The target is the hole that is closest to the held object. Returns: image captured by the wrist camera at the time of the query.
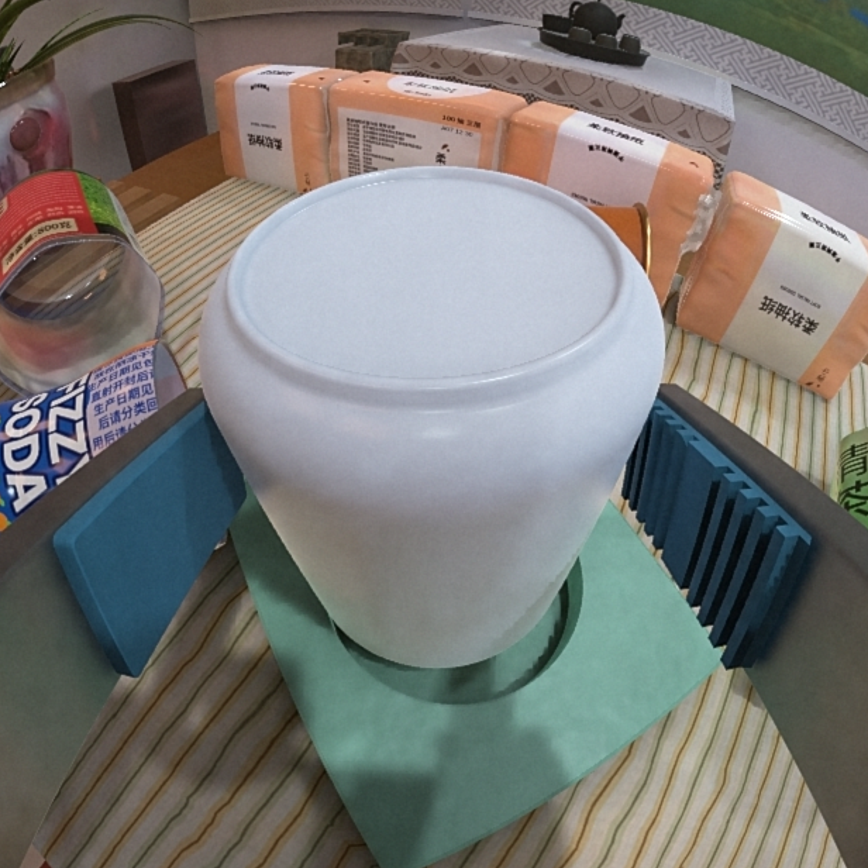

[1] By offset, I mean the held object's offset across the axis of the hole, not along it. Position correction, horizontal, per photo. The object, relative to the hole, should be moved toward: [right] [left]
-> Right

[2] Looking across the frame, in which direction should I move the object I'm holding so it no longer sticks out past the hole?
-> To the right.

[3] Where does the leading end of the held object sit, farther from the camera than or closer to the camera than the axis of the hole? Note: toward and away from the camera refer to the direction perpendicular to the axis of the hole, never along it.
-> farther

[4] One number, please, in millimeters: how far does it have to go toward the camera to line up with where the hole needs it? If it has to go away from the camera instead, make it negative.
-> +7 mm

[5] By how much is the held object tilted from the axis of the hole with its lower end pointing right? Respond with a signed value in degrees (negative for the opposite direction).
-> 5

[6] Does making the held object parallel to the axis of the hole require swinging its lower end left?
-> yes
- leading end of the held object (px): (437, 542)
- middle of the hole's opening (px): (456, 573)
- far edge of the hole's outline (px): (478, 466)
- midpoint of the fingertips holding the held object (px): (432, 447)
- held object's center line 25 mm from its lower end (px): (435, 501)
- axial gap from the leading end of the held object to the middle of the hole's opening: 4 mm
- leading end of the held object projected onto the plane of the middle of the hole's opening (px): (436, 547)
